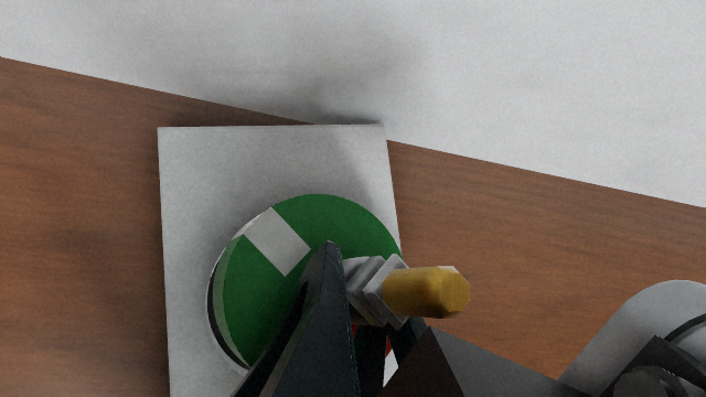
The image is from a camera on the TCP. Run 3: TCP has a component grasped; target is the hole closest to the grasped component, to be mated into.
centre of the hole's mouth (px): x=295, y=298
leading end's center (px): x=300, y=289
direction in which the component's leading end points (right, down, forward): [-0.41, 0.18, 0.89]
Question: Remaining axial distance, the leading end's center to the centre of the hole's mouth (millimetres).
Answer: Can't tell exactly from nearly end-on: roughly 0 to 18 mm. A look from the side would settle it.
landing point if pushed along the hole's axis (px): x=297, y=289
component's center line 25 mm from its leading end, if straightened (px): x=312, y=290
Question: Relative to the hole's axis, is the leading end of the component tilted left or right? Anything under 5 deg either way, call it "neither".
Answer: left
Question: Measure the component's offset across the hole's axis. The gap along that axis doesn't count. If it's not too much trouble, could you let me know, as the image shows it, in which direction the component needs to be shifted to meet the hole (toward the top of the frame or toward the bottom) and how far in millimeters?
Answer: Toward the bottom of the frame, 4 mm
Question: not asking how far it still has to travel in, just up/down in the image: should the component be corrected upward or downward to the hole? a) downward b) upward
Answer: a
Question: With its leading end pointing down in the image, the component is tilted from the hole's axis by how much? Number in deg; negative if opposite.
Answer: 0
